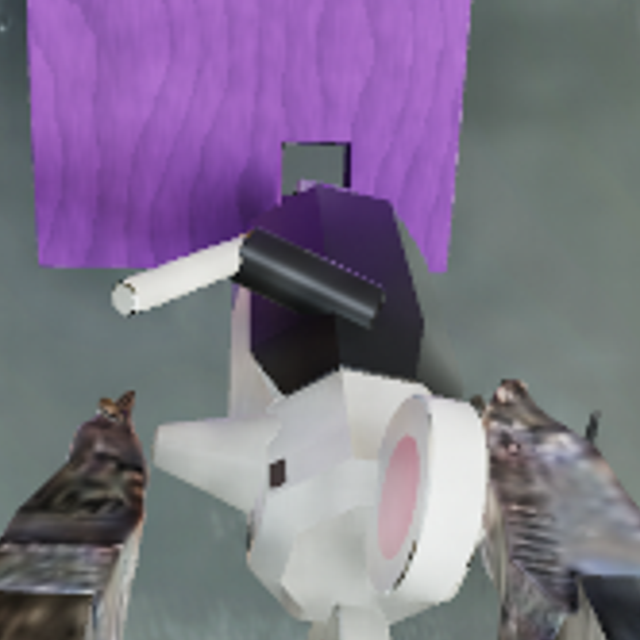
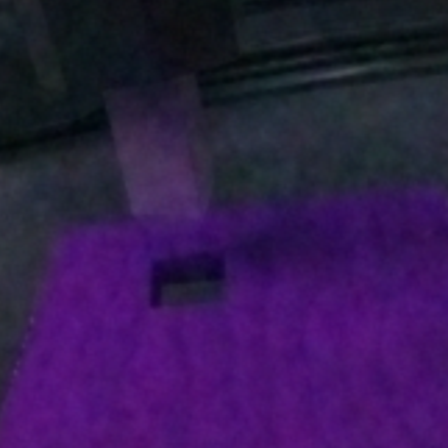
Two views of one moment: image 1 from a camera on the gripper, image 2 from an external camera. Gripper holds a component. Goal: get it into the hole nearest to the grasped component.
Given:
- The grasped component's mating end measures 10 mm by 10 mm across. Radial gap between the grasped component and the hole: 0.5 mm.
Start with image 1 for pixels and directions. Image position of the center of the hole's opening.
(314, 175)
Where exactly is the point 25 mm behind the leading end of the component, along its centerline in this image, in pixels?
(329, 274)
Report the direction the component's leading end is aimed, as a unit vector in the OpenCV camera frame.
[-0.06, -0.47, 0.88]
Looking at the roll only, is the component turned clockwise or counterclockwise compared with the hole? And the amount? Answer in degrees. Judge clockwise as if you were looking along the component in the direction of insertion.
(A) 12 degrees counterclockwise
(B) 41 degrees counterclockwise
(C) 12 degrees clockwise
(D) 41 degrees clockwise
C
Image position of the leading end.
(319, 202)
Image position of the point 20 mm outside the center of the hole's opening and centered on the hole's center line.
(322, 218)
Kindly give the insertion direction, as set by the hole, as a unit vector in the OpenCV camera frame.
[-0.07, -0.41, 0.91]
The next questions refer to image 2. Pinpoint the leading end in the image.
(179, 221)
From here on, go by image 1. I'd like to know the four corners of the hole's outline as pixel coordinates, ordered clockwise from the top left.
(281, 142), (350, 144), (346, 208), (279, 206)
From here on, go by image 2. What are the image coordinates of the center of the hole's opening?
(190, 276)
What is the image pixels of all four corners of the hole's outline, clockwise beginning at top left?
(155, 257), (225, 249), (229, 298), (150, 305)
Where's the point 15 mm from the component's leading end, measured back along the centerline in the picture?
(160, 124)
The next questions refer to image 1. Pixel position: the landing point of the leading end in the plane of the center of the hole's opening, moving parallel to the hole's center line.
(316, 184)
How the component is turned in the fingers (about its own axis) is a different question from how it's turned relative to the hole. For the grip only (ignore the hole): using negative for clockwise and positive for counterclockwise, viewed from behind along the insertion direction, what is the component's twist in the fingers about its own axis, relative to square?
-12°
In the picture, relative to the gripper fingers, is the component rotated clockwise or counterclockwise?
It's rotated clockwise.
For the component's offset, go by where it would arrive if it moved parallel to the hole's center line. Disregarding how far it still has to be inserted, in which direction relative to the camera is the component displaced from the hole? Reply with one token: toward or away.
away
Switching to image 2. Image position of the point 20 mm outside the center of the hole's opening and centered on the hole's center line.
(167, 159)
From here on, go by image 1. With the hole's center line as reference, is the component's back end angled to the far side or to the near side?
Far side
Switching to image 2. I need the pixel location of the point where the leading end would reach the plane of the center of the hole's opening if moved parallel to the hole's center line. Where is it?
(188, 270)
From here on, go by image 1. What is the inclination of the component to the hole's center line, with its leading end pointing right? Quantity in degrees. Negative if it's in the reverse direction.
1
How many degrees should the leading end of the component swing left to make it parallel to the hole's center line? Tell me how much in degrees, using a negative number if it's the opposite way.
1
